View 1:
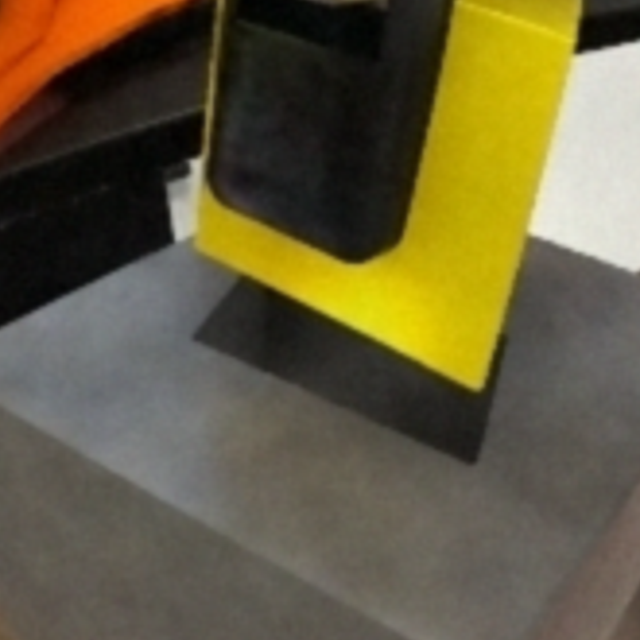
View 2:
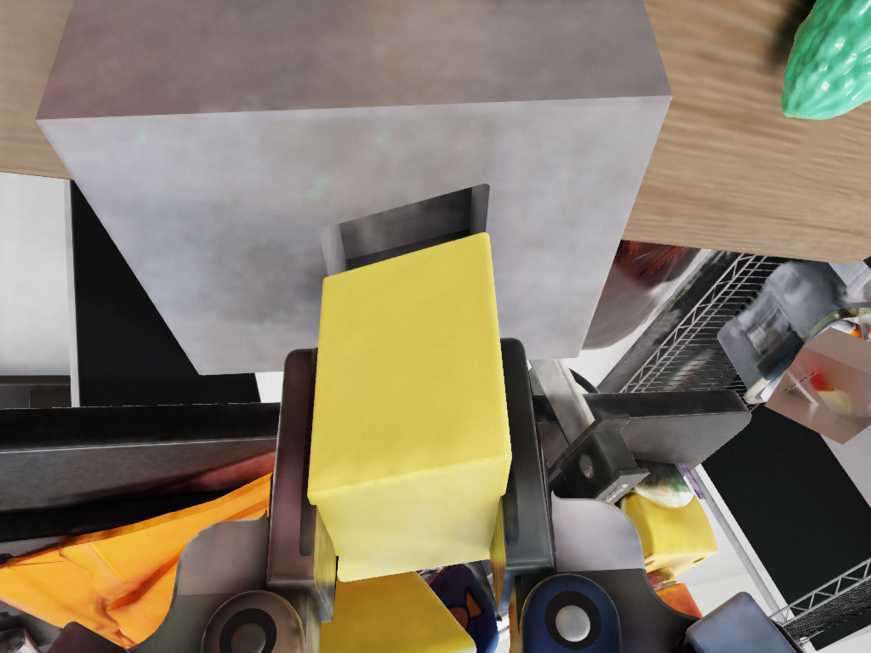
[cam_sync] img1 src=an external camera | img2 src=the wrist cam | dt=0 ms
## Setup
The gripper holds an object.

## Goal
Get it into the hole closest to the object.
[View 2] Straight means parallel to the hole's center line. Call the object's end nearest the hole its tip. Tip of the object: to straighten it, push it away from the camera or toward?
Toward

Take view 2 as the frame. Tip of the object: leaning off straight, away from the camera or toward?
Away

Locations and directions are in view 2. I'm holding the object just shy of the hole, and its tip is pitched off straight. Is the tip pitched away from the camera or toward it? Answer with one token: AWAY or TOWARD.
AWAY
